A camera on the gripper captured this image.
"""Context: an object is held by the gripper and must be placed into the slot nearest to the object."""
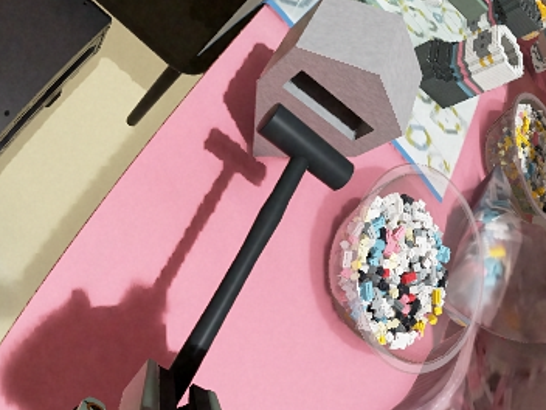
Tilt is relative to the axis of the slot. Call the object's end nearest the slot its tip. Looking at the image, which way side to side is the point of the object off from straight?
Right
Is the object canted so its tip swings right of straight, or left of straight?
Right
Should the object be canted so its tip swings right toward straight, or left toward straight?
Left
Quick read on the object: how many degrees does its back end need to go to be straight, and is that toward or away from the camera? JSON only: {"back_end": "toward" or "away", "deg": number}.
{"back_end": "toward", "deg": 4}
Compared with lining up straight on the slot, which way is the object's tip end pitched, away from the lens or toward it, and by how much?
Toward the lens, 4°
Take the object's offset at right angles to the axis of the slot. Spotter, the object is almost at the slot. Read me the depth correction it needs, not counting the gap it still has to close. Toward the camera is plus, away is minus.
-16.6 mm
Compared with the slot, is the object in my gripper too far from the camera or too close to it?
It's too close to the camera.
